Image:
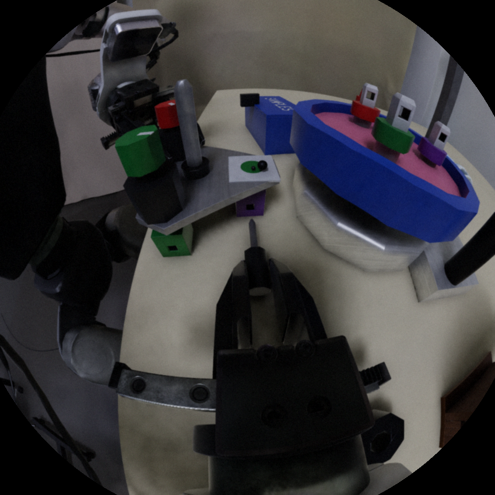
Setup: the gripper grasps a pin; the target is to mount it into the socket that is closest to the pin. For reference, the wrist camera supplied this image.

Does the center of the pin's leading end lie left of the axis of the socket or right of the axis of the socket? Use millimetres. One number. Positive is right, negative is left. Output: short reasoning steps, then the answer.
Leading end at (251, 219), socket at (250, 207)
Gap along the axis ≈ 10.3 mm
Pushed straight in, it lands at (250, 209)
Its miss has a component of 0.4 px left
Scale that way ≈ 1.28 px/mm
Offset = 0.4 / 1.28 = 0.3 mm
Final answer: -0.3

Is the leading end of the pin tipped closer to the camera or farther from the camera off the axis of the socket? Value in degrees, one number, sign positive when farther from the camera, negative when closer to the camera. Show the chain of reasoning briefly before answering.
If it were straight, the pin would be seen about 48° from end-on
It's seen about 48° from end-on
Its tail end leans 48 - 48 = 0°
Final answer: 0

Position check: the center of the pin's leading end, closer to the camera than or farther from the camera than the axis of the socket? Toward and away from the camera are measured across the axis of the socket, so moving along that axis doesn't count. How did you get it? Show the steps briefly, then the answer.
Leading end at (251, 219), socket at (250, 207)
Gap along the axis ≈ 10.3 mm
Pushed straight in, it lands at (250, 209)
Its miss has a component of 2.2 px farther from the camera
Scale that way ≈ 0.9 px/mm
Offset = 2.2 / 0.9 = 2.4 mm
Final answer: farther

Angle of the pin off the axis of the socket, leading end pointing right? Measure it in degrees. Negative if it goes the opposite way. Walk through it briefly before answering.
Leading end at (251, 219)
50 mm back along its center line: (257, 281)
If it were straight, that would be at (259, 281)
The difference has a component of 1.7 px left
At about 1.65 px/mm, that's 1.7 / 1.65 = 1.0 mm
Its tail end leans asin(1.0 / 50) = 1° that way, so its leading end points right
Final answer: 1
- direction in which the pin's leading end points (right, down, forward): [-0.06, -0.83, 0.56]
